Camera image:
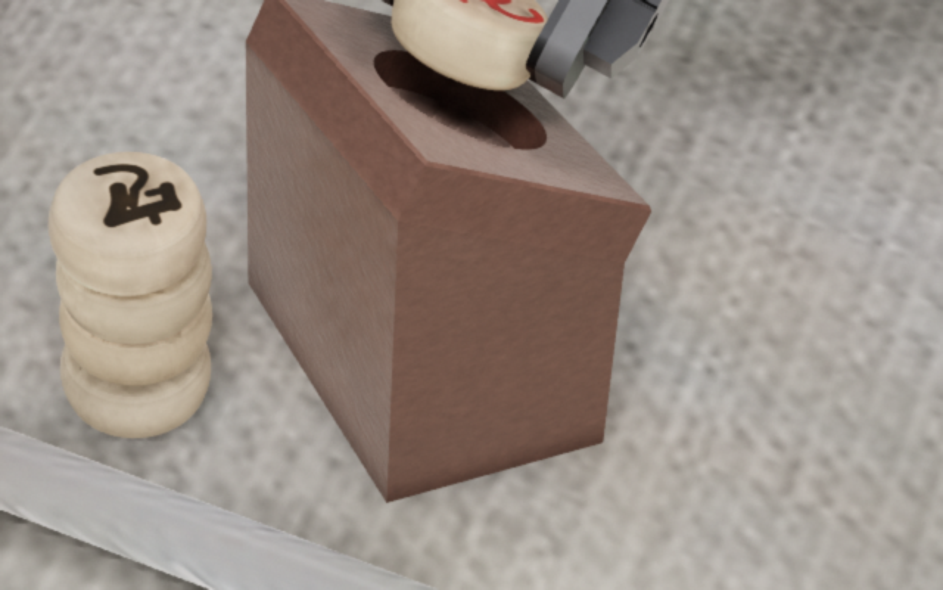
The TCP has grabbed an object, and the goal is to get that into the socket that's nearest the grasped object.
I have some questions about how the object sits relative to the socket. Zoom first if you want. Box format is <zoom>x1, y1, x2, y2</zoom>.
<zoom>270, 0, 590, 320</zoom>
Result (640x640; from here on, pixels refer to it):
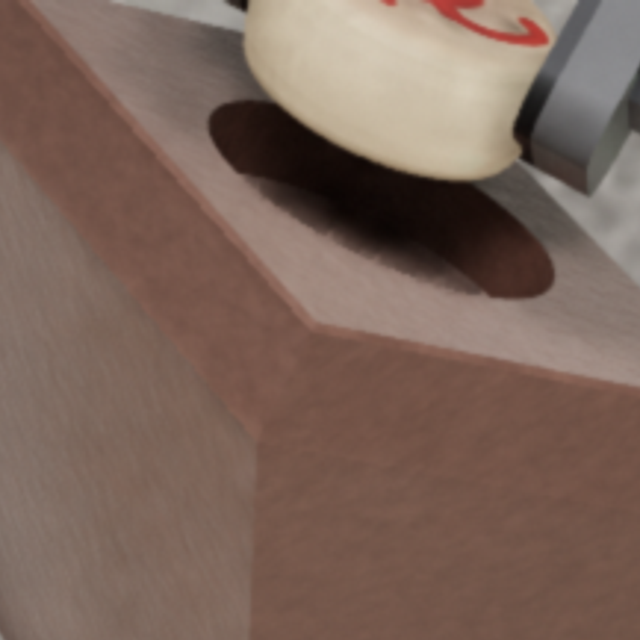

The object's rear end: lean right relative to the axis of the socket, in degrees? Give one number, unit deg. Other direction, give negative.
-1

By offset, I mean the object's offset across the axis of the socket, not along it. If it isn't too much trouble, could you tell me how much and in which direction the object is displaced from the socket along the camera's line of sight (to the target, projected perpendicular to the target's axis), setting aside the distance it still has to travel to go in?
2.4 mm away from the camera

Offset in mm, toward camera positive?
-2.4 mm

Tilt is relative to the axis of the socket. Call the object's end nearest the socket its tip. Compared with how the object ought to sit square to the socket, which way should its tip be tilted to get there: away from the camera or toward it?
Toward it

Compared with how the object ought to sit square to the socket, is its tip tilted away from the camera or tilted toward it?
Away from the camera

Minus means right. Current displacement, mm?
3.7 mm

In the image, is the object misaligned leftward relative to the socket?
Yes
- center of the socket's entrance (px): [382, 198]
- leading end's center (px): [374, 107]
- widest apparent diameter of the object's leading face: 297 px
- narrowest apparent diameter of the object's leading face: 111 px
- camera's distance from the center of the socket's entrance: 47.9 cm
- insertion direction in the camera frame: [-0.42, 0.83, 0.36]
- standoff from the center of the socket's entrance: 5.7 mm
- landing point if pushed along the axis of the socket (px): [344, 169]
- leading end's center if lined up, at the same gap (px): [412, 136]
